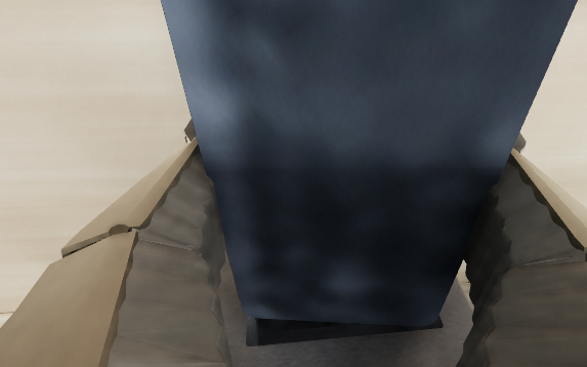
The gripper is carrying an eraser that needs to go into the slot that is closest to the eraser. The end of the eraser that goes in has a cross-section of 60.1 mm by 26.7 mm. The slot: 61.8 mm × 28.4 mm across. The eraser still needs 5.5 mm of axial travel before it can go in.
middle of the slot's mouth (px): (339, 300)
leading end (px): (338, 288)
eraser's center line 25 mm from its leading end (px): (342, 235)
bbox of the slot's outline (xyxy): [245, 262, 444, 347]
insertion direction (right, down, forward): [0.01, 0.79, 0.62]
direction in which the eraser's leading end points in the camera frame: [0.00, 0.74, 0.67]
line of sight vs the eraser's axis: 36°
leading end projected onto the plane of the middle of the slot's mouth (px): (338, 298)
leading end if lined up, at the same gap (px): (340, 289)
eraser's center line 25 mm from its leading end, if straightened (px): (341, 231)

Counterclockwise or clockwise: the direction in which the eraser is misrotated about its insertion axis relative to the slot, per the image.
clockwise

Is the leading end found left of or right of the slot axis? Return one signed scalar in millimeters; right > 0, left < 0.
-0.6

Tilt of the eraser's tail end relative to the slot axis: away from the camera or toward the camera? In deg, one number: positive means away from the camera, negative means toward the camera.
-4

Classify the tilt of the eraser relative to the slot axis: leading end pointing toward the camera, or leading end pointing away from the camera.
away

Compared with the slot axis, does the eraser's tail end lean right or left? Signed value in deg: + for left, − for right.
-1
